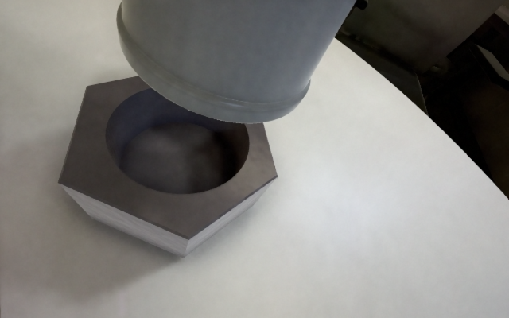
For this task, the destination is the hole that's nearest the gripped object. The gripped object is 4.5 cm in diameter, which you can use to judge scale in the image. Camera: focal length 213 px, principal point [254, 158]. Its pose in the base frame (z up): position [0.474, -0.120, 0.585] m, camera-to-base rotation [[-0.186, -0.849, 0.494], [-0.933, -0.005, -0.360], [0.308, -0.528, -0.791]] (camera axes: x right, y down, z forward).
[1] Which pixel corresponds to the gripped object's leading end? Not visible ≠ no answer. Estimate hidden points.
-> [223, 58]

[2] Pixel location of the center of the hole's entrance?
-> [185, 131]

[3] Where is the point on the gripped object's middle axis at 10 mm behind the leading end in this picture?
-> [234, 17]

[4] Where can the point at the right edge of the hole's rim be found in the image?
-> [249, 142]

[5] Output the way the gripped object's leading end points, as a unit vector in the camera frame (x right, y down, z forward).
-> [-0.35, 0.52, 0.78]

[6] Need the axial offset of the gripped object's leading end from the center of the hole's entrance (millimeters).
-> 33

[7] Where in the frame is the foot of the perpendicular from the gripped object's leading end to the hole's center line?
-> [192, 47]

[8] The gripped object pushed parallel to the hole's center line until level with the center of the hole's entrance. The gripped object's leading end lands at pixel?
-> [206, 137]

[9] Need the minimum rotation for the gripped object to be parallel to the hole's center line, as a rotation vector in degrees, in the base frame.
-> [-3, 0, 0]

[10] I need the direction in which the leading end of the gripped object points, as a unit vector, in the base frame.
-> [0.00, 0.05, -1.00]

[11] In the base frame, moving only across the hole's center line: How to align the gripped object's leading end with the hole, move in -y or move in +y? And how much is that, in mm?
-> 8 mm +y

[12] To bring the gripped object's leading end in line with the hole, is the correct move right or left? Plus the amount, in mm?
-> 8 mm left

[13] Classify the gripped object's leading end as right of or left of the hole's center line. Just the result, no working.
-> right

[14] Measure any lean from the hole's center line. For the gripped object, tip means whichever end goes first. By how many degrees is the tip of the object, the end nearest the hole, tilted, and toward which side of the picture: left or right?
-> 3° to the left

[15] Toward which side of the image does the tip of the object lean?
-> Left

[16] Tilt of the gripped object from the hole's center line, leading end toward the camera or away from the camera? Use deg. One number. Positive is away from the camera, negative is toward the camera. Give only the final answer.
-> 0

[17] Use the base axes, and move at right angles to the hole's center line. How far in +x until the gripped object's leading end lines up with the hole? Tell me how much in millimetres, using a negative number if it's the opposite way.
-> 2
